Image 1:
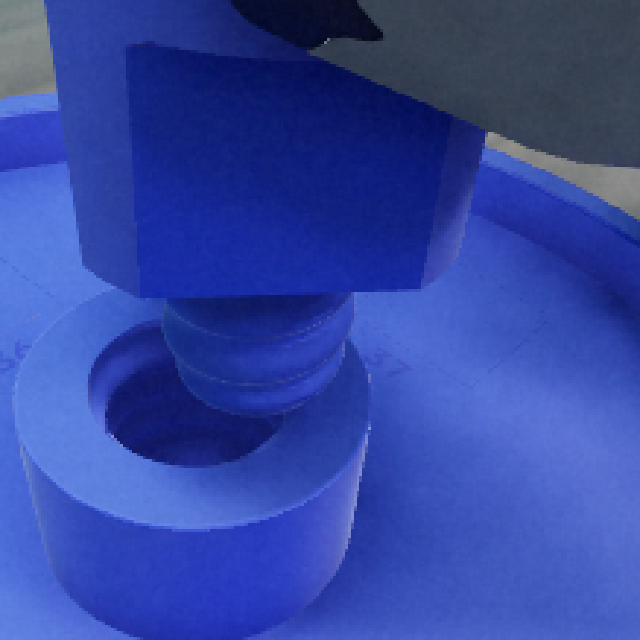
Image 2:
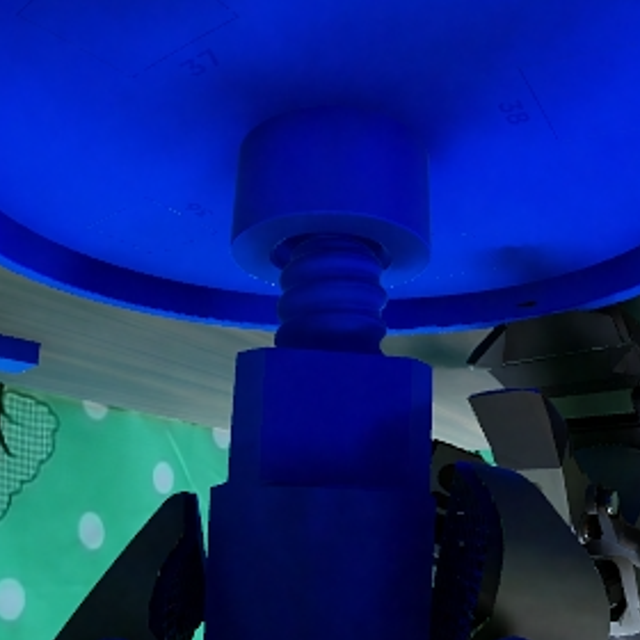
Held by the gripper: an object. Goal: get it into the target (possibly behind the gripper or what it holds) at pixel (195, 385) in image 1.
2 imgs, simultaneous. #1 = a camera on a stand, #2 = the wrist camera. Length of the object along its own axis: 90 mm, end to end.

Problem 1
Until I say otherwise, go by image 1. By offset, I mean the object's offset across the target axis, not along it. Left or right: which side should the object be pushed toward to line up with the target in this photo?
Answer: left

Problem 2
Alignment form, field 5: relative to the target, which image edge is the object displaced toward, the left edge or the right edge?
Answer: Right edge

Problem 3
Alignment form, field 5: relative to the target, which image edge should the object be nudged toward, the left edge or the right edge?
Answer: Left edge

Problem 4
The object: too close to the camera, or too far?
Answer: Too far

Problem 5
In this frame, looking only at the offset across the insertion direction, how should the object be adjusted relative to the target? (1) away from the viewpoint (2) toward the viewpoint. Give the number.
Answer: 2
